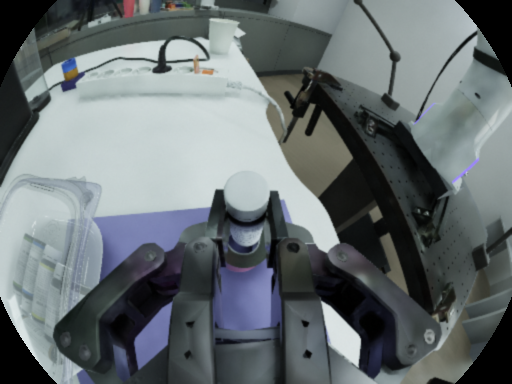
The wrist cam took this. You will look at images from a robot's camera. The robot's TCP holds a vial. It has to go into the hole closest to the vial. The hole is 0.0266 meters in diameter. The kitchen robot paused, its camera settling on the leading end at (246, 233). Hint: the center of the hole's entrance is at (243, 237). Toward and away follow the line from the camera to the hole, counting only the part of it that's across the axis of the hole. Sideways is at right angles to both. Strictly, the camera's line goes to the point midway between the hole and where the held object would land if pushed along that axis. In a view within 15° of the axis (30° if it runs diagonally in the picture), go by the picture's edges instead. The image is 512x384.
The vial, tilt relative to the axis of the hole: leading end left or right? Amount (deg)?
7 deg right

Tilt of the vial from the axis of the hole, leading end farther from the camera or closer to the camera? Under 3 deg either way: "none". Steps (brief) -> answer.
Leading end at (246, 233)
50 mm back along its center line: (246, 211)
If it were straight, that would be at (262, 203)
The difference has a component of 13.4 px closer to the camera
At about 1.45 px/mm, that's 13.4 / 1.45 = 9.2 mm
Its back end leans asin(9.2 / 50) = 11° that way, so its leading end points farther from the camera
Answer: farther

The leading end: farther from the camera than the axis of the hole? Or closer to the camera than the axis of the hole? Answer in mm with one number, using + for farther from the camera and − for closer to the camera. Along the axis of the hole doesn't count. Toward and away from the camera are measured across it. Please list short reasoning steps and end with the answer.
Leading end at (246, 233), hole at (243, 237)
Gap along the axis ≈ 4.8 mm
Pushed straight in, it lands at (245, 234)
Its miss has a component of 3.6 px farther from the camera
Scale that way ≈ 1.09 px/mm
Offset = 3.6 / 1.09 = 3.3 mm
Answer: 3.3
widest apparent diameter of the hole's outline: 32 px
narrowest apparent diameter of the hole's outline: 29 px
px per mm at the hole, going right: 1.2
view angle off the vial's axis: 14 deg
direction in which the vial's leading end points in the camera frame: [-0.05, 0.45, 0.89]
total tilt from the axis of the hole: 13 deg
